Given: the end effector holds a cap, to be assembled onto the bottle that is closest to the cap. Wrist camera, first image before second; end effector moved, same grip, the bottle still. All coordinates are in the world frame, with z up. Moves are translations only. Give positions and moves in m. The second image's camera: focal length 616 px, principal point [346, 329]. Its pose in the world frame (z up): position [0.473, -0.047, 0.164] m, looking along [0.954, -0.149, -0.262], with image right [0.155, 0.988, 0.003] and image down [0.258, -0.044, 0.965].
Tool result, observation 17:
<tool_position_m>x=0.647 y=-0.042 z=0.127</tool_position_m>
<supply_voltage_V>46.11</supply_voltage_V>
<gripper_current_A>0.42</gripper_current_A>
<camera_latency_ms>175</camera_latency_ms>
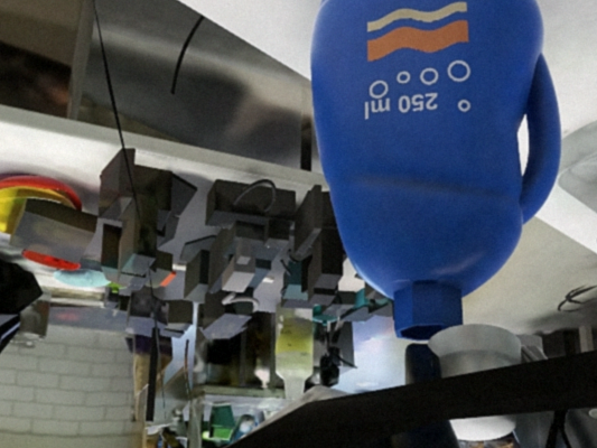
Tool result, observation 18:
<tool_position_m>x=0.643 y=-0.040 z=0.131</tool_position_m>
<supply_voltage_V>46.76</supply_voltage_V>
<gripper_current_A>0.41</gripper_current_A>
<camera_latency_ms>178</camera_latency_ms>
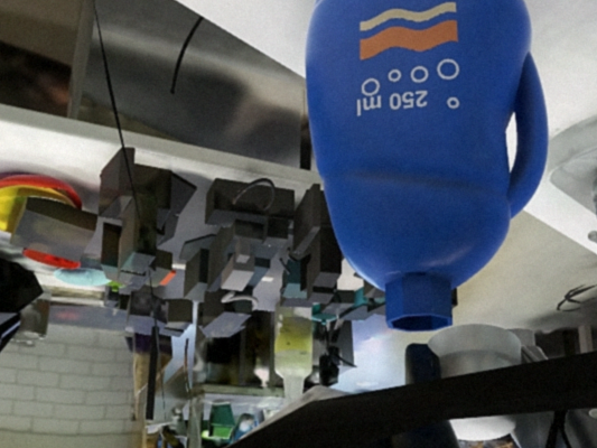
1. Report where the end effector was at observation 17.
x=0.647 y=-0.042 z=0.127

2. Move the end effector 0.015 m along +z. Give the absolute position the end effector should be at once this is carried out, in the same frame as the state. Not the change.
x=0.643 y=-0.040 z=0.146
